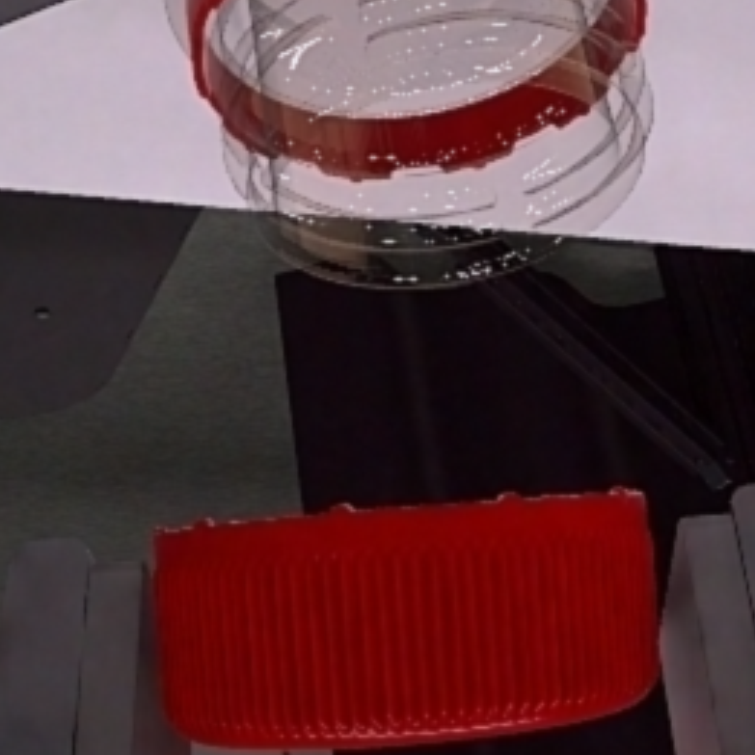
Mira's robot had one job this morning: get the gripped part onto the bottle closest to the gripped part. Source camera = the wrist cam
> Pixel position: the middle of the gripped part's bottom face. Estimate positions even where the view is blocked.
(400, 507)
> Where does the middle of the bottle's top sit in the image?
(449, 191)
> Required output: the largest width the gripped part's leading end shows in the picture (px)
491
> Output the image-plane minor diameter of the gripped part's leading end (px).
15
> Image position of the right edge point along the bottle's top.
(648, 157)
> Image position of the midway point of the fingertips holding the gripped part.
(419, 599)
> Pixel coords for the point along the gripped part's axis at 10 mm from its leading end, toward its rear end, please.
(412, 674)
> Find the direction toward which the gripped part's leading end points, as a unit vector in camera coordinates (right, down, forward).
[-0.08, -0.98, 0.16]
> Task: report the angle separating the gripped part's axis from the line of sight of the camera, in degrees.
88.4
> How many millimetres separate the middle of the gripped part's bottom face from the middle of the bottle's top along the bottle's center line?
17.2 mm
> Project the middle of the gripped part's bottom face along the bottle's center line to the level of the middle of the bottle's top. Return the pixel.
(362, 266)
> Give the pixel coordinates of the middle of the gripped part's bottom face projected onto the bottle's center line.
(497, 443)
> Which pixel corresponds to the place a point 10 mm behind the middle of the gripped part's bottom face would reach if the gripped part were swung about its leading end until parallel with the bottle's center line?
(425, 667)
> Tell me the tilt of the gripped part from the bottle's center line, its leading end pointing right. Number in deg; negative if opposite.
5.3
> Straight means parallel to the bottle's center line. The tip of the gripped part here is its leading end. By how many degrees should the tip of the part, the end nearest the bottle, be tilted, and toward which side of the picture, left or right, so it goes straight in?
5.3° to the left
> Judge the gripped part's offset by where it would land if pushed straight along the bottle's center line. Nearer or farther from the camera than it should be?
farther
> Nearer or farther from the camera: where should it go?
nearer
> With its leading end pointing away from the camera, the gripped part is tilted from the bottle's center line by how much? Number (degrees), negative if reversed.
-18.9
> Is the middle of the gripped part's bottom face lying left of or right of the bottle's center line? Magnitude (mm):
6.3 mm left
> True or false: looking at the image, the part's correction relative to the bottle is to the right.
True
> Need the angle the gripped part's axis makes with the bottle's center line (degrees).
19.6
